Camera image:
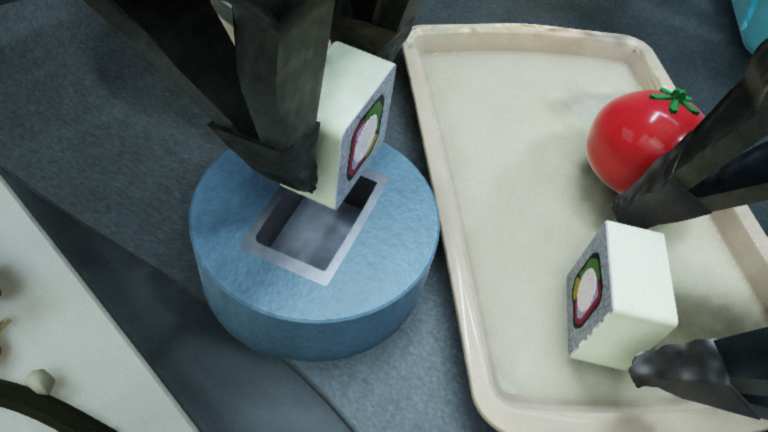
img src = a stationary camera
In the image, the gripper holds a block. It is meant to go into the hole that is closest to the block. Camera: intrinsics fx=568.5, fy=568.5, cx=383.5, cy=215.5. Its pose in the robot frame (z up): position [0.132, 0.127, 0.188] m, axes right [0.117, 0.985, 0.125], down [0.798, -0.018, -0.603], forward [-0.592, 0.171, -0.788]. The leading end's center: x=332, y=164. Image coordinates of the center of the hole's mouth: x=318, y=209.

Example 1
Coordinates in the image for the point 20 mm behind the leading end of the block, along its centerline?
x=336, y=120
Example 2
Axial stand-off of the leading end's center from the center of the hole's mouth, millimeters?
15 mm
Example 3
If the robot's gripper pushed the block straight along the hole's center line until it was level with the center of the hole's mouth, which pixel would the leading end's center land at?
x=330, y=191
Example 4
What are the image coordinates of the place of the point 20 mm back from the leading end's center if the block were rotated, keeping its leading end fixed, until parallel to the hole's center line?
x=336, y=120
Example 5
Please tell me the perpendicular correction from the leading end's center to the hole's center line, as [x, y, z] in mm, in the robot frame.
[8.0, -4.7, 0.0]
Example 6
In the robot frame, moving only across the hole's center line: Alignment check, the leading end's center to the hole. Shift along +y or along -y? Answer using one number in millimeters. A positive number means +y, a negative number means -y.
-5
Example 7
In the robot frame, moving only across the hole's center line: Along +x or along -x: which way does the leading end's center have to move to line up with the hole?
+x
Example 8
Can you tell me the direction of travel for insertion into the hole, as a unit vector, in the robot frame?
[0.00, 0.00, -1.00]
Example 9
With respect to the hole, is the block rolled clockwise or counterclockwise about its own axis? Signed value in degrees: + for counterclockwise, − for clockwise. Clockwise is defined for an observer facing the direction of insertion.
-2
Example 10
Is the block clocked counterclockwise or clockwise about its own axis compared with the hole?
clockwise
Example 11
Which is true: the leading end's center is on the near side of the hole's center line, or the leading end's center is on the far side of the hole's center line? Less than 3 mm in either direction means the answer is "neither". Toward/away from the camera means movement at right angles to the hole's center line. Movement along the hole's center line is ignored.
far side
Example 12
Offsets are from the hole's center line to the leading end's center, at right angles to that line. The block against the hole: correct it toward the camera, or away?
toward the camera
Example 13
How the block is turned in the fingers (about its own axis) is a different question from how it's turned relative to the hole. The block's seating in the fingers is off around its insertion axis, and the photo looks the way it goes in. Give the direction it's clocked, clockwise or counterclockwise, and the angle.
counterclockwise, 5°
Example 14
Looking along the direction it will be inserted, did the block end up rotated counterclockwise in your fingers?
Yes
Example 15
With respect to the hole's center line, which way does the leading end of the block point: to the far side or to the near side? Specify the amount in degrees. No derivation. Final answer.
0°
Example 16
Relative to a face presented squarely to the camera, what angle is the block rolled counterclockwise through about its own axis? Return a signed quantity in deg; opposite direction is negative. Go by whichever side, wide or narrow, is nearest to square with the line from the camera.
-24
